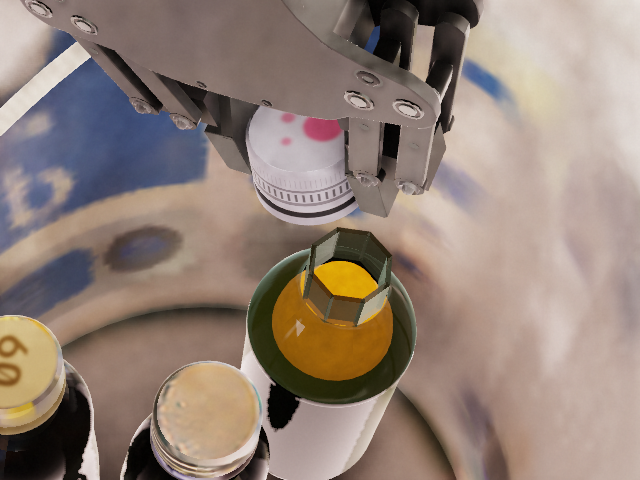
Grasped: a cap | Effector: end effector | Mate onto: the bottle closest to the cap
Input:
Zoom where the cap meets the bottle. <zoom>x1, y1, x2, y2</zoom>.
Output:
<zoom>80, 30, 440, 390</zoom>
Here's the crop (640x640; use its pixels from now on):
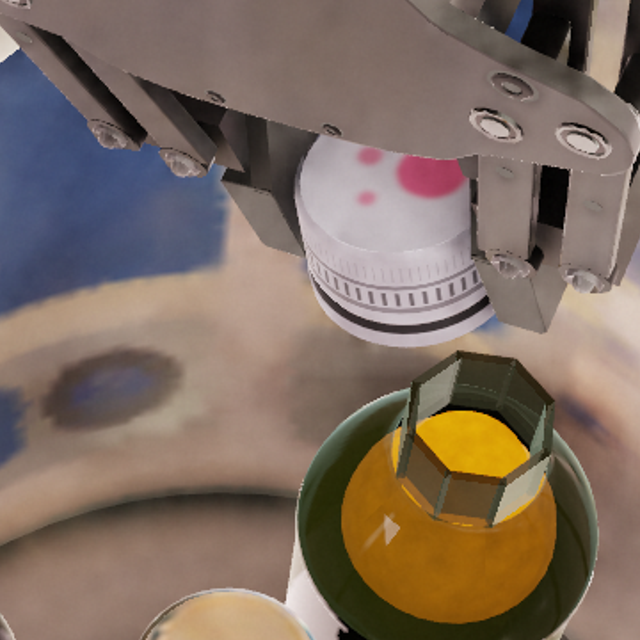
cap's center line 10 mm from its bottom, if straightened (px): (424, 223)
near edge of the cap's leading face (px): (388, 346)
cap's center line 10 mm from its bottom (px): (407, 215)
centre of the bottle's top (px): (481, 416)

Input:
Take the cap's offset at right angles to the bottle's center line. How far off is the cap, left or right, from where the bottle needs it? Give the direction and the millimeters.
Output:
15 mm left

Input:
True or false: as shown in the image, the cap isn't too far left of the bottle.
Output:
False
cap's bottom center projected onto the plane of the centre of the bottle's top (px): (387, 382)

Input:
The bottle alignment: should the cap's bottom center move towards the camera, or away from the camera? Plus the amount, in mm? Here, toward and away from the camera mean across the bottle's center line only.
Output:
1 mm towards

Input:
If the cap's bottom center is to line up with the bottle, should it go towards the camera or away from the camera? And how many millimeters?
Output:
1 mm towards

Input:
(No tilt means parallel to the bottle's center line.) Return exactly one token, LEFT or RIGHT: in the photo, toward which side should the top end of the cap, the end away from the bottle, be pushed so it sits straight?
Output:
RIGHT

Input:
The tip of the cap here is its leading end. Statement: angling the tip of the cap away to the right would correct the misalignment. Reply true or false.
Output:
false

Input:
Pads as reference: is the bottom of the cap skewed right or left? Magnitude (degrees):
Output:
0 degrees
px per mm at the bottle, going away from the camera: 5.8
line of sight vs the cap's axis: 39 degrees
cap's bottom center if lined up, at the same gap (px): (519, 300)
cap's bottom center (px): (415, 262)

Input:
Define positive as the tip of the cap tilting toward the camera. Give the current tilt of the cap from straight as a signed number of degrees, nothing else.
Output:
4

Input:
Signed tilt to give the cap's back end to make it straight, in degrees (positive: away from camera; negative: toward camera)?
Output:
-4°
